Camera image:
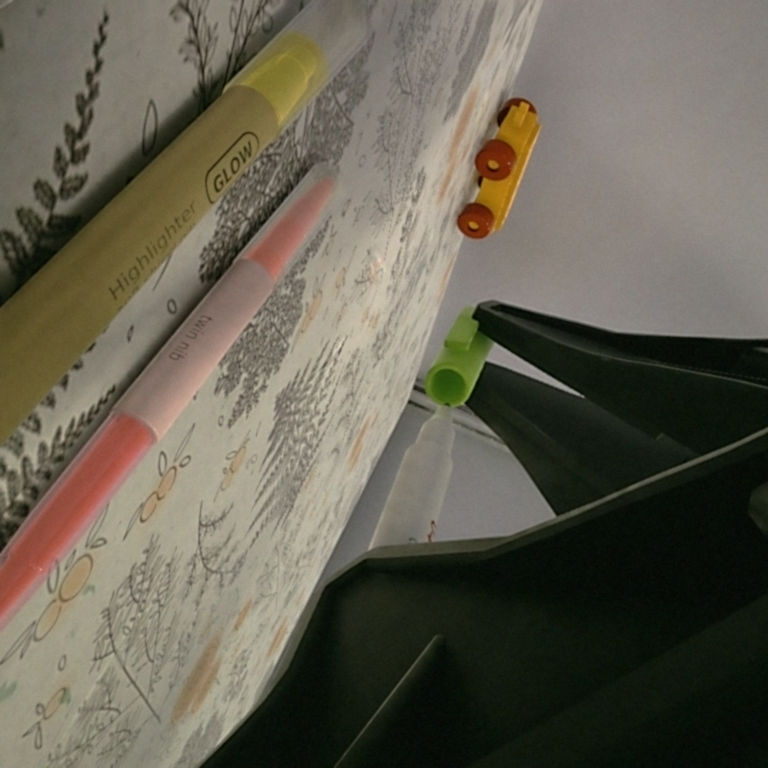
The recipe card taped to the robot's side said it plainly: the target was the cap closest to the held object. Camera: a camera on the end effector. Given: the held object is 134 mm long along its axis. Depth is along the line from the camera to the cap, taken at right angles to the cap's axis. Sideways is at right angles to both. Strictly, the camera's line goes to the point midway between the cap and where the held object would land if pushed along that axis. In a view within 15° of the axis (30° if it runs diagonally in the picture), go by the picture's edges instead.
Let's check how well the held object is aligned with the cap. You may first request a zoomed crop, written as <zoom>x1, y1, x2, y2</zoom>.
<zoom>360, 340, 520, 500</zoom>
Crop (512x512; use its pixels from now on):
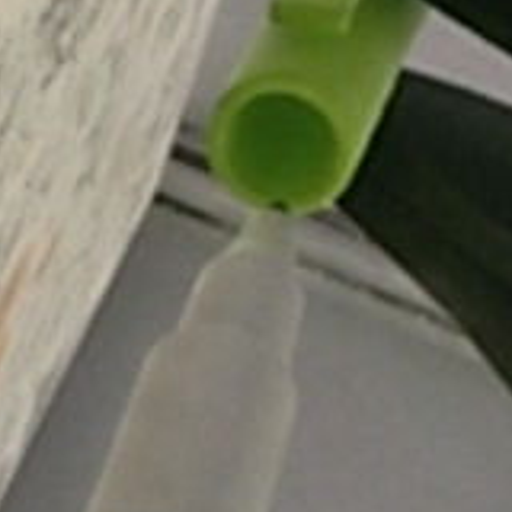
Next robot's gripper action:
Tilt the held object's rear end 4.2° left and 6.8° to the near side, pivoting on its leading end. Shift the held object 2 mm left and 3 mm to the near side. Then slide it straight in.
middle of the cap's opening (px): [280, 145]
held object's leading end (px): [280, 204]
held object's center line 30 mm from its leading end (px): [199, 449]
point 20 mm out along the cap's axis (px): [223, 255]
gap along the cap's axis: 3 mm
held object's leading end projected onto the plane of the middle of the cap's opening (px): [287, 189]
